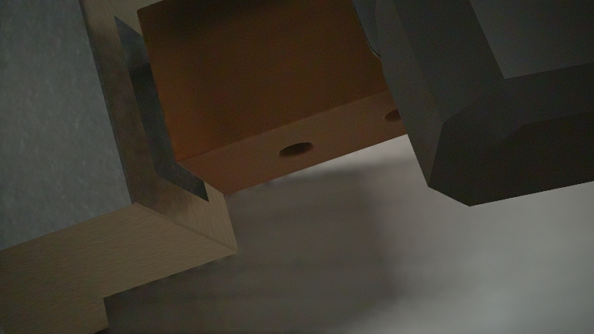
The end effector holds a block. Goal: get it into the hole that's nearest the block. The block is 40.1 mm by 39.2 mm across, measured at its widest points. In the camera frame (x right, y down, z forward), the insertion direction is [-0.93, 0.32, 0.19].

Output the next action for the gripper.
Twist the block 2 degrees anticlockwise, as seen from its rear end. Then guide it straight in.
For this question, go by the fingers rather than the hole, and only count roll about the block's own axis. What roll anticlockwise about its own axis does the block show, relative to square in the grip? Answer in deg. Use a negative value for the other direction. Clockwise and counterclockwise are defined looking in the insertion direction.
+15
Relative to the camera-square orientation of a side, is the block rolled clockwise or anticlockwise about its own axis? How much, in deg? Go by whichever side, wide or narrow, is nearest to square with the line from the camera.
clockwise, 20 degrees
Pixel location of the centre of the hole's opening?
x=163, y=111
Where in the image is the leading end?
x=181, y=106
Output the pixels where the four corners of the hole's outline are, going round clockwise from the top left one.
x=113, y=14, x=169, y=55, x=209, y=202, x=156, y=174
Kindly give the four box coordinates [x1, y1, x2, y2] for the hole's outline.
[113, 14, 209, 202]
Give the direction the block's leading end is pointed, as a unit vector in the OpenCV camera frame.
[-0.93, 0.32, 0.18]
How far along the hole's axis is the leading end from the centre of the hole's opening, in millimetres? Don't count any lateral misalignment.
5 mm
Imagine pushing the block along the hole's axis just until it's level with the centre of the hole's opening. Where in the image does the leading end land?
x=163, y=112
